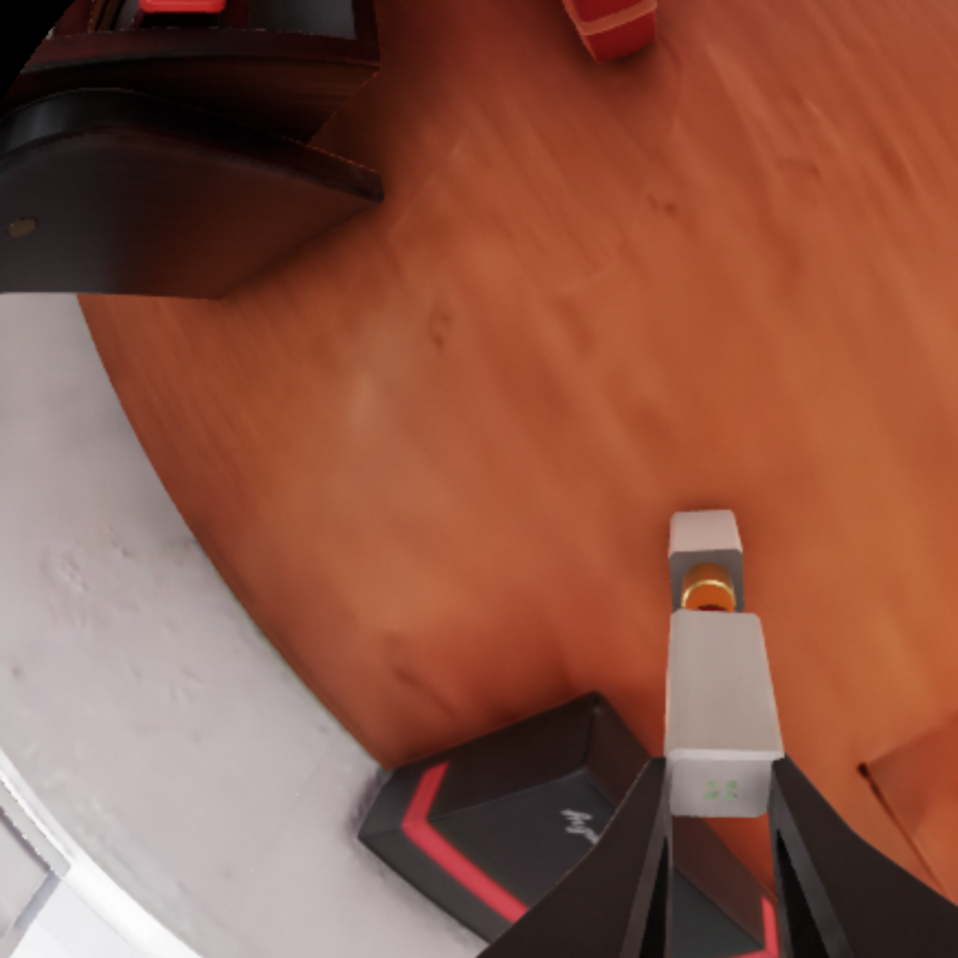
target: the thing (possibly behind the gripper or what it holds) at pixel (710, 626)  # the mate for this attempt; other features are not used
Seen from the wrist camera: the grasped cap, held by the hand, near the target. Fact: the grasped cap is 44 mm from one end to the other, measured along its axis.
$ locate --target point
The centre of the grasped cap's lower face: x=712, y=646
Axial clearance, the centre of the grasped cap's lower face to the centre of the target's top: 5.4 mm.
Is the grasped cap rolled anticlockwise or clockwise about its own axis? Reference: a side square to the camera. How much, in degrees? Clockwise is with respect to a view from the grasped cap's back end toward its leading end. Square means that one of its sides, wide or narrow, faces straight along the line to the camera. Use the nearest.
Clockwise, 9°

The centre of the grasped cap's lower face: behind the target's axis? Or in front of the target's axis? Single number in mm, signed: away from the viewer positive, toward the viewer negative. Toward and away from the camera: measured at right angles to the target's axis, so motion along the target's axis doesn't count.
+2.4

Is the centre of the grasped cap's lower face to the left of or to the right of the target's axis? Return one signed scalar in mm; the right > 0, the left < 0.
0.0

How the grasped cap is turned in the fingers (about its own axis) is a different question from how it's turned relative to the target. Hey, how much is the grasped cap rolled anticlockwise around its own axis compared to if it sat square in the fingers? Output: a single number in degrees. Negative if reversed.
-8

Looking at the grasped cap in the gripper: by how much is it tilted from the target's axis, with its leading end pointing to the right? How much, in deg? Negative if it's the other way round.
0

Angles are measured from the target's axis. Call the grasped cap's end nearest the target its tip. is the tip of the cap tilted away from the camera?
no

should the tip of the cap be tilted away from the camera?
yes
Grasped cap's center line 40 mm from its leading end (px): x=720, y=774
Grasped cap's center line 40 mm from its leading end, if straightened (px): x=720, y=760
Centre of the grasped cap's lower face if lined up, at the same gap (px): x=711, y=638
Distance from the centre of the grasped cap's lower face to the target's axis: 2.4 mm
